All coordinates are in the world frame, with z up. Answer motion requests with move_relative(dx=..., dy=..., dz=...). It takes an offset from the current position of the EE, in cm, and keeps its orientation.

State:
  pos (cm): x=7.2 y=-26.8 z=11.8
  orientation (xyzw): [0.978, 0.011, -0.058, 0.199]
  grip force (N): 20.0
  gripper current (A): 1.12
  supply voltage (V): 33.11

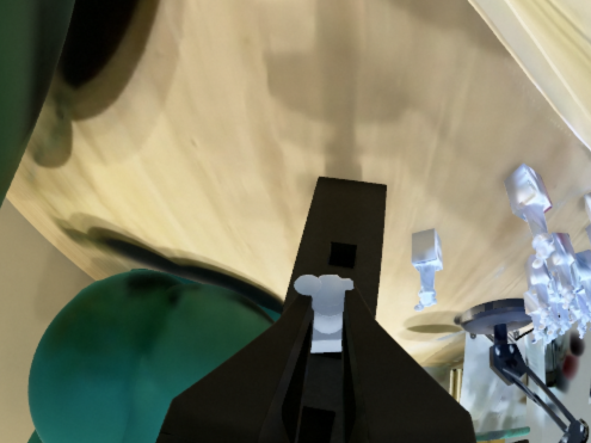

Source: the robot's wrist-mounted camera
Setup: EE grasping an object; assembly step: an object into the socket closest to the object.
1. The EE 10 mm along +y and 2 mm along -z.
move_relative(dx=0.0, dy=1.0, dz=-0.2)
